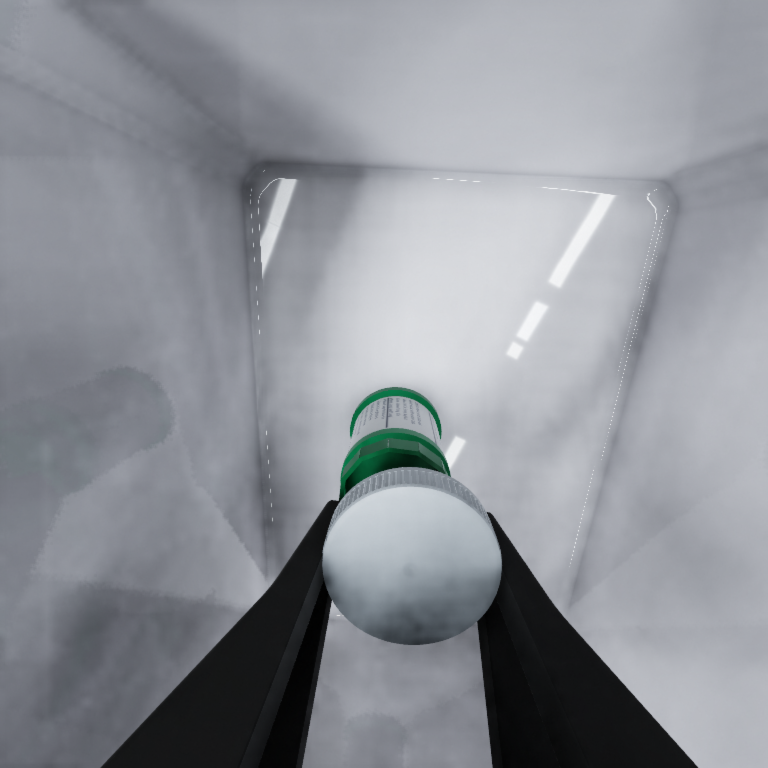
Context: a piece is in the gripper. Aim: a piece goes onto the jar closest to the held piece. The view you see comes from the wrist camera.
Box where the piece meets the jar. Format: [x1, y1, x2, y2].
[290, 390, 560, 660]
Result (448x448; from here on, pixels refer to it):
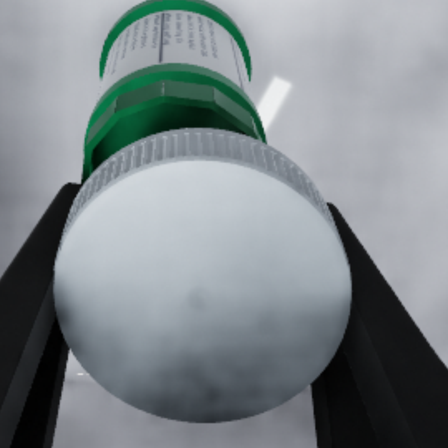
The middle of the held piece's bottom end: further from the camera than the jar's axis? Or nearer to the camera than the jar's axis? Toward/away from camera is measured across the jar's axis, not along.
Nearer
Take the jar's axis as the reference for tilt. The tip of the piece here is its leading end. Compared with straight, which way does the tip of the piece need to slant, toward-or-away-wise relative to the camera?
Toward the camera
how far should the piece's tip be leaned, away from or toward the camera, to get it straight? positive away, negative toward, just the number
-7.1°
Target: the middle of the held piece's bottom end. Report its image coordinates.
(199, 256)
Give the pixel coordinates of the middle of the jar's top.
(174, 180)
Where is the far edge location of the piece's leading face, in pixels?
(201, 374)
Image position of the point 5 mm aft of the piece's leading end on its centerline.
(199, 278)
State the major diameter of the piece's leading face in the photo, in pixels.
275
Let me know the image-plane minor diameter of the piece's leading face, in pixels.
245
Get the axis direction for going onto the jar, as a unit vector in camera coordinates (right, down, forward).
[0.03, -0.31, 0.95]
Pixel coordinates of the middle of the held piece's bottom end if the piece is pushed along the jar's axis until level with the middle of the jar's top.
(194, 171)
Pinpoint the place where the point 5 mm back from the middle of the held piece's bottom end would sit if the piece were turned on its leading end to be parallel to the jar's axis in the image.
(200, 282)
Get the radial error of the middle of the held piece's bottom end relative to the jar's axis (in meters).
0.004
